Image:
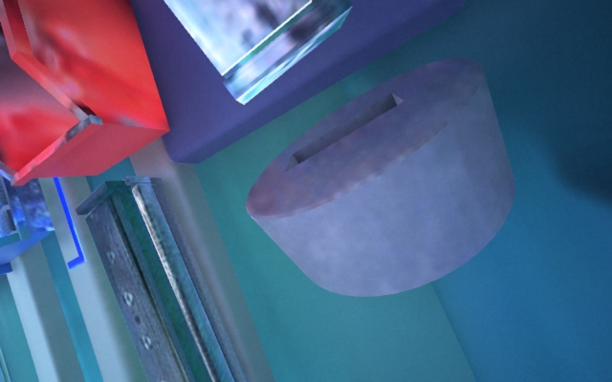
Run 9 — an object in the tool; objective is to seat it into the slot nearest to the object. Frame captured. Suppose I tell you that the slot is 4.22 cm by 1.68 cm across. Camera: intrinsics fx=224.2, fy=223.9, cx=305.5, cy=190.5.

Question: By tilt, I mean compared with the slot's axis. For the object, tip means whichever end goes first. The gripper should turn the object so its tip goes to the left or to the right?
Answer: So the tip goes to the left.

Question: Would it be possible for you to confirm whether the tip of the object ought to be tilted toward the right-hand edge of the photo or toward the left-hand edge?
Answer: It ought to be tilted toward the left-hand edge.

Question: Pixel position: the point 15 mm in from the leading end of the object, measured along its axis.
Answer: (259, 11)

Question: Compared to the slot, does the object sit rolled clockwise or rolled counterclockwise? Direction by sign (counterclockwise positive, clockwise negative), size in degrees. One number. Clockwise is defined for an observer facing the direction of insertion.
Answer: 18.4

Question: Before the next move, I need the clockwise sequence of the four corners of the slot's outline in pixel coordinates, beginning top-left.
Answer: (292, 154), (391, 92), (404, 100), (284, 172)

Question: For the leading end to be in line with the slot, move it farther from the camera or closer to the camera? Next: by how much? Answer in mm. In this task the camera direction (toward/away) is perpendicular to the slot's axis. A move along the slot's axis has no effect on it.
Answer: Farther, 1 mm

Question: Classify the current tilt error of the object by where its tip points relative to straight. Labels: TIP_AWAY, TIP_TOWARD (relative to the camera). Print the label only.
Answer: TIP_TOWARD

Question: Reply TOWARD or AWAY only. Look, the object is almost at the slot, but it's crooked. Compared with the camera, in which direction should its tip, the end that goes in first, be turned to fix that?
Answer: AWAY

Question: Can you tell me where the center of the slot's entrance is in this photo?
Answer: (337, 132)

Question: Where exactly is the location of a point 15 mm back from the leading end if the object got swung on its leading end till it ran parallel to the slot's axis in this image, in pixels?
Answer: (259, 8)

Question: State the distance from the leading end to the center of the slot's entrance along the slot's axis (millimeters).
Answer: 26 mm

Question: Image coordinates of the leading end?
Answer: (291, 60)

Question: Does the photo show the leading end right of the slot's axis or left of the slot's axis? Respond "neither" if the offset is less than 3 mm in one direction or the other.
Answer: neither

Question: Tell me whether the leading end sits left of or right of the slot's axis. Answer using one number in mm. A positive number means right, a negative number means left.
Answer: 0

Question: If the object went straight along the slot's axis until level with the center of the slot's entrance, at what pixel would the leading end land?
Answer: (336, 133)

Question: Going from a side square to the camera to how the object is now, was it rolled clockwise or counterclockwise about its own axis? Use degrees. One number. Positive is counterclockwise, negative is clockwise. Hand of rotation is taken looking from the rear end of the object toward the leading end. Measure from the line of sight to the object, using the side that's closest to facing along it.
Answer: 10.6

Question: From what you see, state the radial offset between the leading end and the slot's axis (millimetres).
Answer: 1 mm
